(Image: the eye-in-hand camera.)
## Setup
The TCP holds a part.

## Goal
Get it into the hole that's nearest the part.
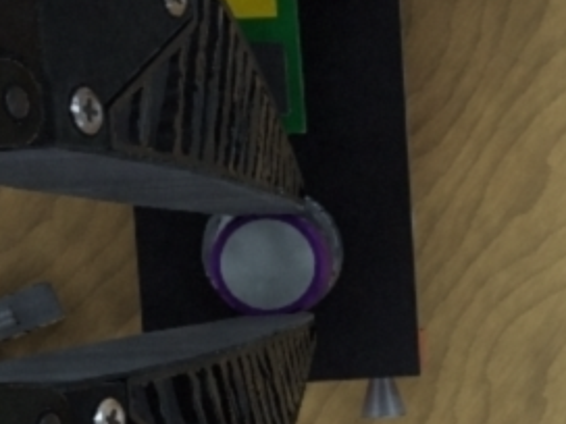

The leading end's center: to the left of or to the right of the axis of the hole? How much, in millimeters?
Right, 3 mm

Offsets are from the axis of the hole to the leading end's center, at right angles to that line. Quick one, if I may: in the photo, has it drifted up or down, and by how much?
Down, 2 mm

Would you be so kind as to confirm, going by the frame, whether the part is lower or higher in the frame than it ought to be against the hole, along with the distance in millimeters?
Lower, 2 mm

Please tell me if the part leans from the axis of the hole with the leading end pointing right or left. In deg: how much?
Left, 0.4°

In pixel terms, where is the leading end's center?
(278, 264)

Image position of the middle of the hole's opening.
(270, 251)

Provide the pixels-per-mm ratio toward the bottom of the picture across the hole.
5.7

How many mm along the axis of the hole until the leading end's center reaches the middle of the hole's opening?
Hard to tell from nearly end-on: roughly 0 to 13 mm. A look from the side would settle it.

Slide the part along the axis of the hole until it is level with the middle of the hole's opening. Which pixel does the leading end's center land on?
(286, 263)
